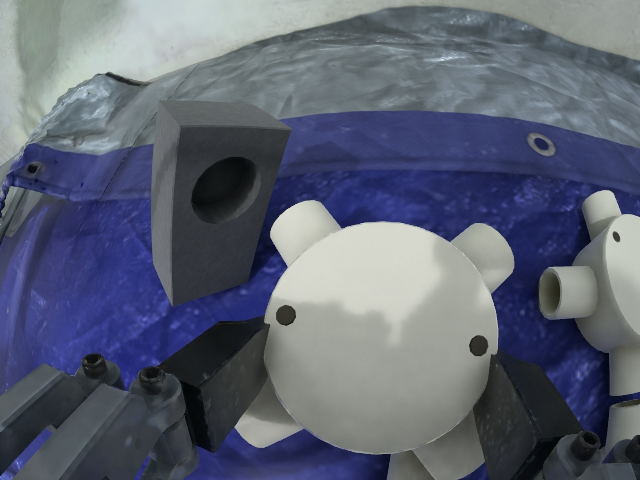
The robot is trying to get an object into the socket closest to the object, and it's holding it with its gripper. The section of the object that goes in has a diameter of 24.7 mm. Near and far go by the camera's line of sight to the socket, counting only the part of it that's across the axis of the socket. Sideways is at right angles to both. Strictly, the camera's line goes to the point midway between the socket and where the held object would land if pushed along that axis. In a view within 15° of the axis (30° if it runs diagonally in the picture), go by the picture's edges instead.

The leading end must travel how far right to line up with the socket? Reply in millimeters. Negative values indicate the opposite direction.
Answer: -11.8

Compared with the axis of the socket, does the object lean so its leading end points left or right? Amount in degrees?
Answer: 9° right

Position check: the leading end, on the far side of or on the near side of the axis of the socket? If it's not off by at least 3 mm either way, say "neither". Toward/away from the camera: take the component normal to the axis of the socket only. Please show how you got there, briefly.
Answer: Leading end at (297, 222), socket at (227, 192)
Gap along the axis ≈ 18.9 mm
Pushed straight in, it lands at (271, 197)
Its miss has a component of 33.6 px to the far side
Scale that way ≈ 1.69 px/mm
Offset = 33.6 / 1.69 = 19.9 mm
Final answer: Far side

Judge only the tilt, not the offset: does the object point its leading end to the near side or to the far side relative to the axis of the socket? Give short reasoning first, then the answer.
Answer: If it were straight, the object would be seen about 56° from end-on
It's seen about 60° from end-on
Its tail end leans 60 - 56 = 4° to the far side, so its leading end points to the near side
Final answer: Near side

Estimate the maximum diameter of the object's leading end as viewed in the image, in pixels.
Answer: 62

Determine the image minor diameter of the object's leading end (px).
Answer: 32

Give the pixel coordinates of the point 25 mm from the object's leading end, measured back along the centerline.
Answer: (331, 271)
